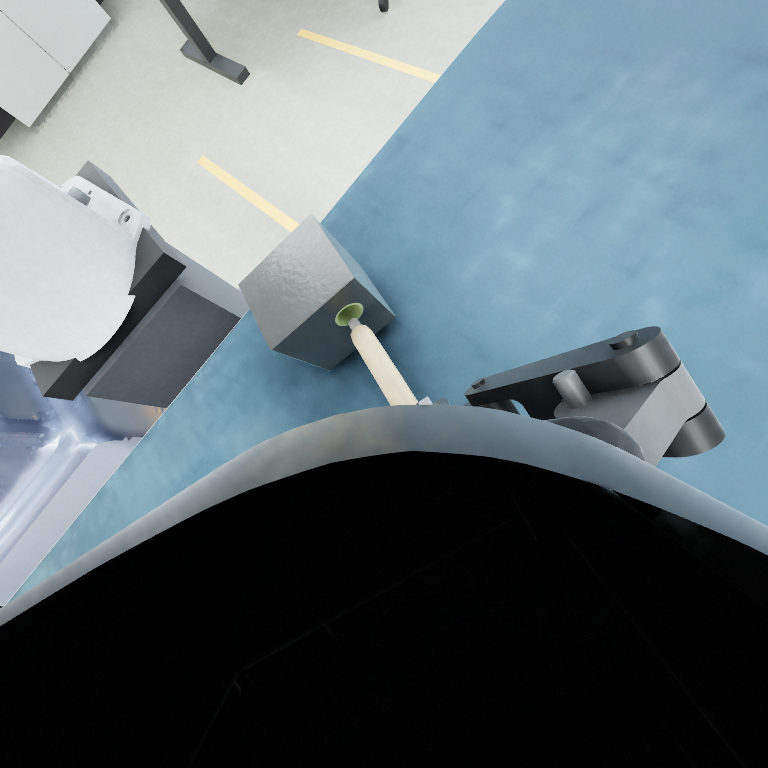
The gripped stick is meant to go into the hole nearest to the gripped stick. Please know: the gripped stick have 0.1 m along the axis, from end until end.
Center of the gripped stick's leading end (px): [352, 320]
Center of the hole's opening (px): [349, 314]
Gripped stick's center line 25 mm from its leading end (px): [373, 354]
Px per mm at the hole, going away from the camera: 1.0
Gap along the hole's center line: 2.7 mm
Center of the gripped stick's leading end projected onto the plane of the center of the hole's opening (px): [349, 316]
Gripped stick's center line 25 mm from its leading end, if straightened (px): [373, 353]

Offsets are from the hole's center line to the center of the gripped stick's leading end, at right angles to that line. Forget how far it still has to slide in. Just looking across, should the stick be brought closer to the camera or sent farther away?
closer

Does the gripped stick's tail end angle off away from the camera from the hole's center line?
Yes

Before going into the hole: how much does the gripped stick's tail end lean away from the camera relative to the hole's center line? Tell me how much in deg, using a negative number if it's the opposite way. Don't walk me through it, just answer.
3
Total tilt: 3°
